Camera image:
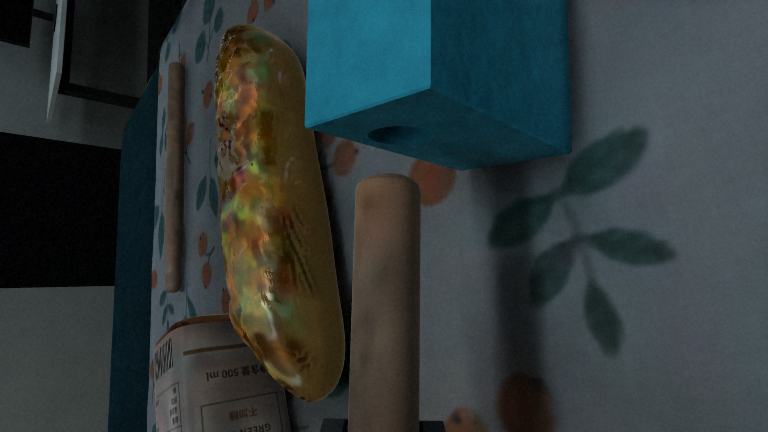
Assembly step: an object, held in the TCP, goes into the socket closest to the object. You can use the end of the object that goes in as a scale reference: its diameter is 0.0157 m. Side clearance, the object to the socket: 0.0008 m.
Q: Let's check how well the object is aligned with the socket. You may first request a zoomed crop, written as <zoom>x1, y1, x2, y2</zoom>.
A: <zoom>190, 10, 570, 390</zoom>
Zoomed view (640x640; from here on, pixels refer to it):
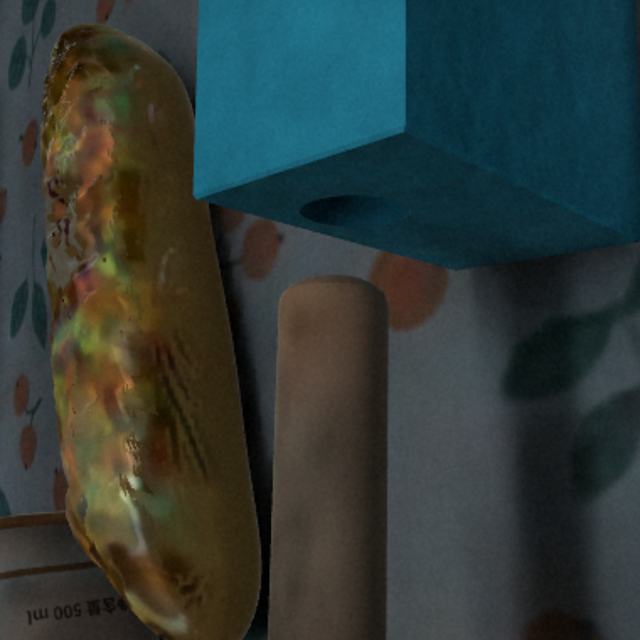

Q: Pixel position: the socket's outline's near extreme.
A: (356, 195)

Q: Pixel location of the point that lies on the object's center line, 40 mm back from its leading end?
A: (328, 563)

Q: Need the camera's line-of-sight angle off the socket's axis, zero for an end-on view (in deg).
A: 74°

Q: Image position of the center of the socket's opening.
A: (355, 212)

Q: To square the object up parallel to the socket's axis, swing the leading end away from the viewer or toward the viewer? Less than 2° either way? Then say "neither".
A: Toward

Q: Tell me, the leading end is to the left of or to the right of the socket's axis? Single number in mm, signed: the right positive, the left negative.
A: -3.1

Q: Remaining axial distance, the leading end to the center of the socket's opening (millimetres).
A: 12.0 mm

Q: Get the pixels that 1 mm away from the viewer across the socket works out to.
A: 1.8

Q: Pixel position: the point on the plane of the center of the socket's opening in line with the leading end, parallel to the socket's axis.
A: (335, 197)

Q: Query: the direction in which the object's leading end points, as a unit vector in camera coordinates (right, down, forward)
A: [0.02, -0.99, 0.17]

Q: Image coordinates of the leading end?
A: (334, 277)

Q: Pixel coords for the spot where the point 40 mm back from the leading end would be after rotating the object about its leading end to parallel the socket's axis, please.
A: (331, 560)

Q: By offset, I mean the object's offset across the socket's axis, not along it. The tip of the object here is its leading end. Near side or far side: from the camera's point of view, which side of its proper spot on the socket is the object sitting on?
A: Near side

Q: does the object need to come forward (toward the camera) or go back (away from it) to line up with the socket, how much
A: back, 7.9 mm
